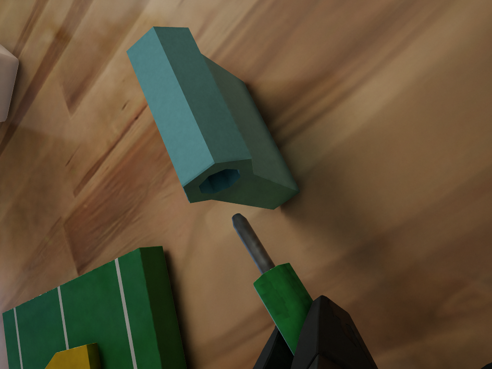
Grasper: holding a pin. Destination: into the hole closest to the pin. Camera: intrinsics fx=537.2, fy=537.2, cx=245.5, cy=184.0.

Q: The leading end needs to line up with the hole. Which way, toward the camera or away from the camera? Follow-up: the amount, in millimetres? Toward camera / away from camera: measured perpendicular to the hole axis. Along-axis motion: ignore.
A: 10 mm toward
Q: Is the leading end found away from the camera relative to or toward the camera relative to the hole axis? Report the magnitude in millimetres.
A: 10 mm away
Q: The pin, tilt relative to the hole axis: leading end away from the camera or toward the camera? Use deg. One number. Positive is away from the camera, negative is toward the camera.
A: 0.3
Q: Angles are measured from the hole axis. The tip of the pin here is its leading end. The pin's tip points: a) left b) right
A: a
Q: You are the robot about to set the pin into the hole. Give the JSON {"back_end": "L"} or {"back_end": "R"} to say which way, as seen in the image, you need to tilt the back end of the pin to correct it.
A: {"back_end": "L"}
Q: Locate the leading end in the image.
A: (235, 215)
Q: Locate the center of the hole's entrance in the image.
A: (220, 181)
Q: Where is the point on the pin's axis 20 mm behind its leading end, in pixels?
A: (265, 265)
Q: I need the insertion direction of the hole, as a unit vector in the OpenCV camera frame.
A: [-0.39, -0.83, 0.40]
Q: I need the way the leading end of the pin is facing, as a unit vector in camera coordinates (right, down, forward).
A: [-0.49, -0.78, 0.40]
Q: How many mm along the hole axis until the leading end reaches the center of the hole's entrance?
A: 9 mm
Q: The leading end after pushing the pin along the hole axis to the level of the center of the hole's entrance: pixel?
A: (225, 192)
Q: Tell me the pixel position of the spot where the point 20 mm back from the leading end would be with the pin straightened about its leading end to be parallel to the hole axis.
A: (259, 269)
